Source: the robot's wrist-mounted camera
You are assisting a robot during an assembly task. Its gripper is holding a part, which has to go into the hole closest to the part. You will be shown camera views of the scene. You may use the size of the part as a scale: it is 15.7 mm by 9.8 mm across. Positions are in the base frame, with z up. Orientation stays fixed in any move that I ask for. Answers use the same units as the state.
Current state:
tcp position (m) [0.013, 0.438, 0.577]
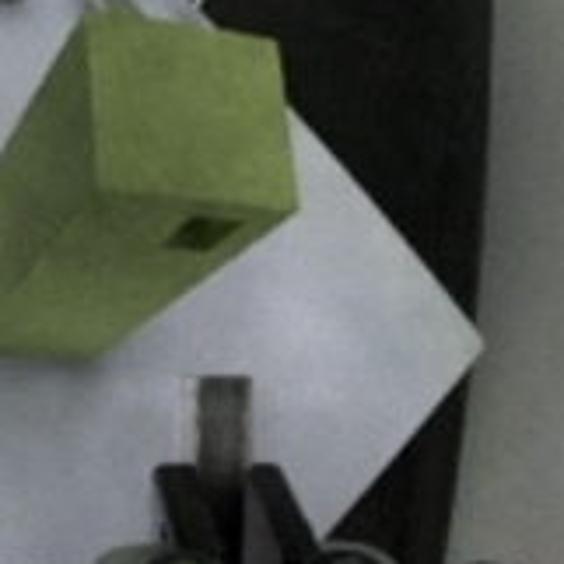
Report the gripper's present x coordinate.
0.013
